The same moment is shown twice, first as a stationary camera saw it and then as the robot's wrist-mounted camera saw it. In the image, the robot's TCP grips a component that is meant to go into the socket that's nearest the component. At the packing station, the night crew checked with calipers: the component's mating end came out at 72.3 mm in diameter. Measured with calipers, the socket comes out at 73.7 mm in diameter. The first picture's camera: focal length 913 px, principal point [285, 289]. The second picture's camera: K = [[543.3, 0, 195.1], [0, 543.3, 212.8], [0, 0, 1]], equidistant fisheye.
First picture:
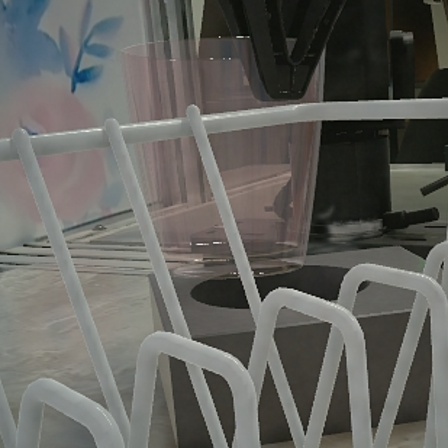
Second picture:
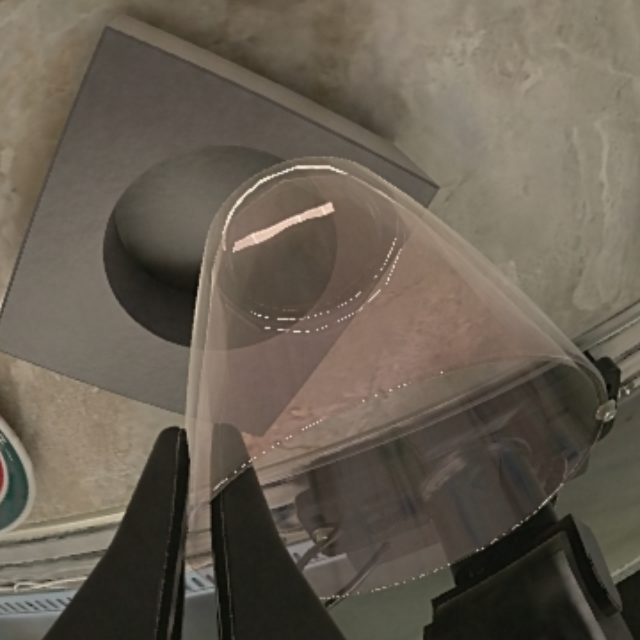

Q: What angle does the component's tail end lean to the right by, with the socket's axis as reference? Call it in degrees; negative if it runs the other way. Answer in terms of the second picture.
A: 1
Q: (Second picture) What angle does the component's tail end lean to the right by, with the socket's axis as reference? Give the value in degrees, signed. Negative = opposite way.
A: 1
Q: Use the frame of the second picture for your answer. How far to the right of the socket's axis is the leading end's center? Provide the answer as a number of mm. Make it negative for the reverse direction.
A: 25.9
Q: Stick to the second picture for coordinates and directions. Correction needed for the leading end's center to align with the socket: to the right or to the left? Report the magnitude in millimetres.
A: 25.9 mm left
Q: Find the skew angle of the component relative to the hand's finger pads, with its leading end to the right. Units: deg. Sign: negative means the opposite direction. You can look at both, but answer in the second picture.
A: -5
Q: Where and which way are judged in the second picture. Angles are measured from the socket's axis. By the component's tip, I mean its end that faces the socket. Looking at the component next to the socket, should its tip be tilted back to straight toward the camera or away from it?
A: Its tip should be tilted back away from the camera.
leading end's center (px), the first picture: [233, 269]
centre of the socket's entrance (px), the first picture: [280, 285]
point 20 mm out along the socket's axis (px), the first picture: [276, 237]
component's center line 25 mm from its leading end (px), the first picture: [230, 210]
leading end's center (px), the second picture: [305, 247]
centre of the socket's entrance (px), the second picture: [221, 258]
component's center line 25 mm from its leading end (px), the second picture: [327, 298]
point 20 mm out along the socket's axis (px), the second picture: [225, 294]
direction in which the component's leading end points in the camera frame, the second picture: [-0.07, -0.49, 0.87]
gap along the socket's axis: 4.5 mm
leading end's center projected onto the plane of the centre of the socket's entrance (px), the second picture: [302, 240]
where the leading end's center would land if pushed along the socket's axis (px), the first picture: [233, 279]
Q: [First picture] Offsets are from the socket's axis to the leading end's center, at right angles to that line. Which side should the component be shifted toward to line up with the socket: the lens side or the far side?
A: the lens side
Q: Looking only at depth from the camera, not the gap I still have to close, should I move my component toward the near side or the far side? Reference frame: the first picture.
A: Toward the near side.
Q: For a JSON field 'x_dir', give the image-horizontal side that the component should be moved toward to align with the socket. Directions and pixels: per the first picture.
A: right
